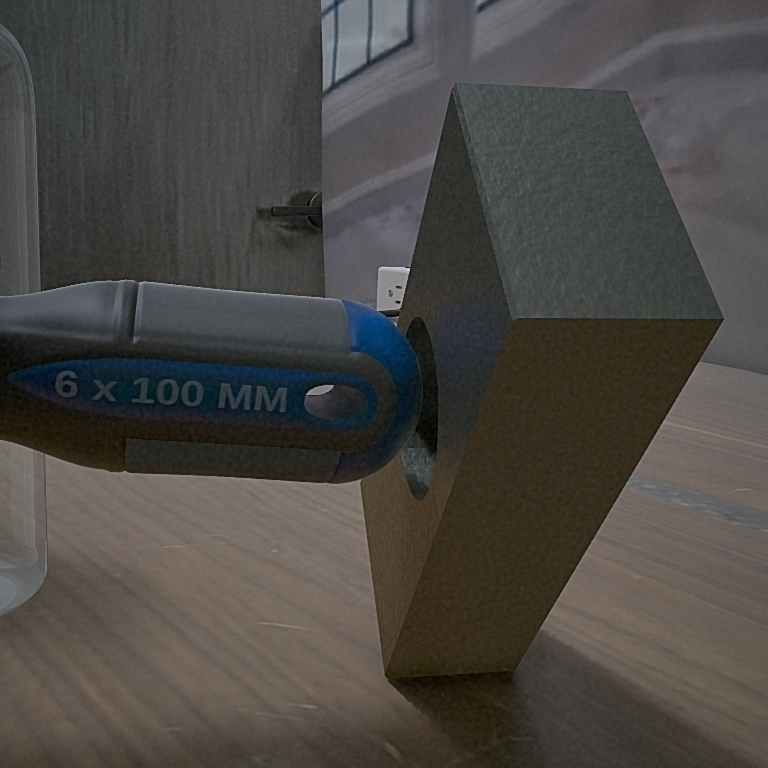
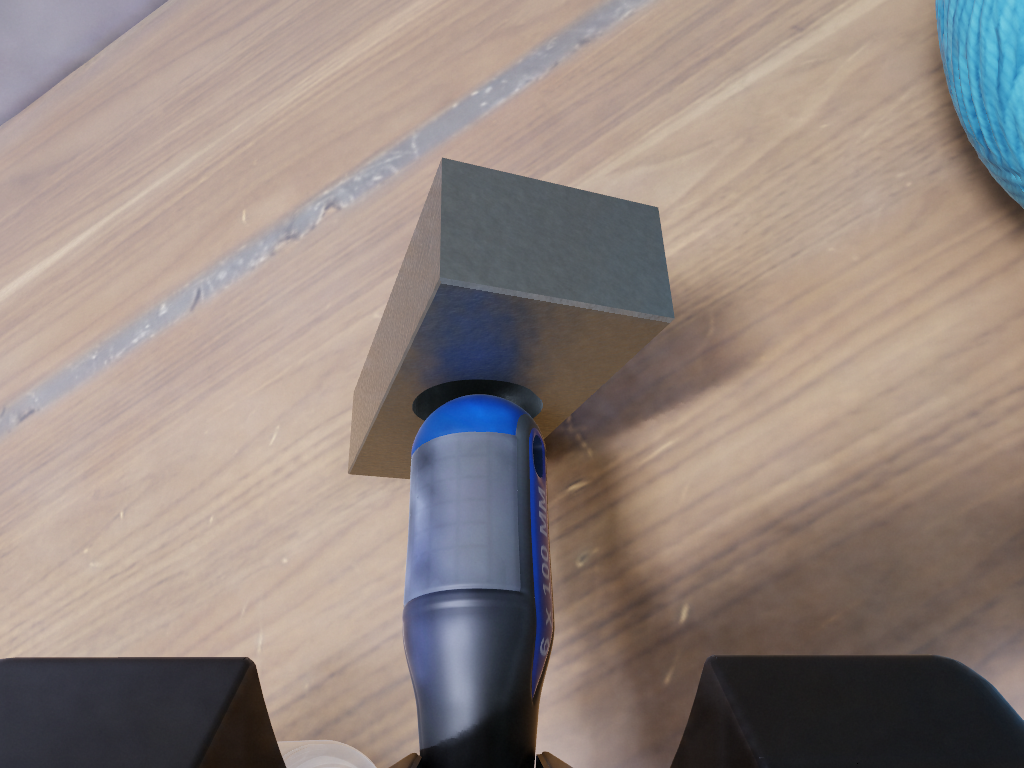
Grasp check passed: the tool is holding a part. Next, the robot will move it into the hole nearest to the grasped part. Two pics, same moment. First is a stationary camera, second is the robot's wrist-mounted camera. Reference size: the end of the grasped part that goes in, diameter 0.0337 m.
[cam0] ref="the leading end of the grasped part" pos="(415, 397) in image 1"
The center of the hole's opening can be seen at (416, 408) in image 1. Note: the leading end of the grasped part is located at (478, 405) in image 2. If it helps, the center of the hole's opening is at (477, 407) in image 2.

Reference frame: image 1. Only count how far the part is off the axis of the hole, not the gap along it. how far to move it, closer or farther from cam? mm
farther, 1.9 mm
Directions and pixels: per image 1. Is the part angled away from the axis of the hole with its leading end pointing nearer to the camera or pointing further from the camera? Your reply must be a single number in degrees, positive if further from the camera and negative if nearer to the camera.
3
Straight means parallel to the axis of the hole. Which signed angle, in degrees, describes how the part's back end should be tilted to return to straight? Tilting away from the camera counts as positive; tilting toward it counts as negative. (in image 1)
+3°
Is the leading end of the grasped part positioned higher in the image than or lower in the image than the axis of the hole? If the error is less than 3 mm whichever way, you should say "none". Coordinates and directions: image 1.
none
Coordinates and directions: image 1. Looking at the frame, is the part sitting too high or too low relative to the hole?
Too high
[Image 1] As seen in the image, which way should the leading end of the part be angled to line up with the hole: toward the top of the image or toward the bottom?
top
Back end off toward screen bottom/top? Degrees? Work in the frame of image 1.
Toward screen top, 4°
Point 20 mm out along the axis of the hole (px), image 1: (312, 409)
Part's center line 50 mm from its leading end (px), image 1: (144, 378)
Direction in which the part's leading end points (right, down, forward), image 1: [0.97, 0.07, 0.23]
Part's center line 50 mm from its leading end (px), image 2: (479, 598)
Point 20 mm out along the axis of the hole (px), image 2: (478, 479)
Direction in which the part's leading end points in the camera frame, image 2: [-0.03, -0.86, 0.51]
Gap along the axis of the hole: 0.6 mm
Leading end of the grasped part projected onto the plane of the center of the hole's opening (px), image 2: (478, 403)
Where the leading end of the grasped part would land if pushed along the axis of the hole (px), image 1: (418, 397)
